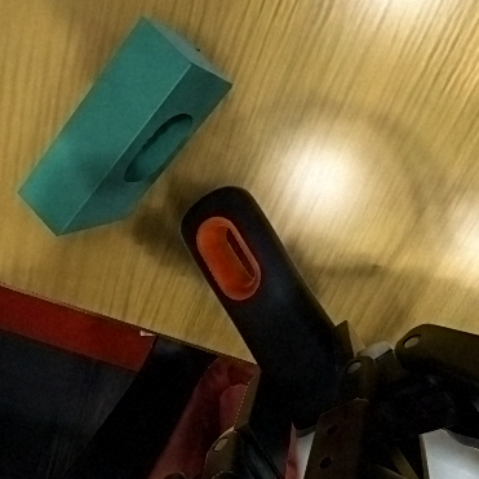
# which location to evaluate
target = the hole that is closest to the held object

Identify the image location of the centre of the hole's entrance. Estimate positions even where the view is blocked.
(158,149)

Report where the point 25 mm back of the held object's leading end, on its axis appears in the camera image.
(234,244)

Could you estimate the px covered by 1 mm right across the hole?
2.4

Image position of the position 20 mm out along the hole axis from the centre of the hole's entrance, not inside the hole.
(192,182)

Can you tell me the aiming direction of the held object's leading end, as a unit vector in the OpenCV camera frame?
[-0.56, -0.82, 0.14]

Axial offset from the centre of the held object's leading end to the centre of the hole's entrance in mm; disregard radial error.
23.7 mm

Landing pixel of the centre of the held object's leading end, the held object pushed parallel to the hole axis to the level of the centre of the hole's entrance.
(169,162)

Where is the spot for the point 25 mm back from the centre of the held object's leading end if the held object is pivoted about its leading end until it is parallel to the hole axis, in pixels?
(243,237)

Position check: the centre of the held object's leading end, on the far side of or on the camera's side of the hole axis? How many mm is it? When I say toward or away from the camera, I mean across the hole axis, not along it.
19.6 mm to the far side

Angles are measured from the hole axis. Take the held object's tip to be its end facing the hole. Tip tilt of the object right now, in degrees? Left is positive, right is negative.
-11°

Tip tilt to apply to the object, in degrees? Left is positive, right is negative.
+11°

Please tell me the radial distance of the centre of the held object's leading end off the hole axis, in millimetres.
19.6
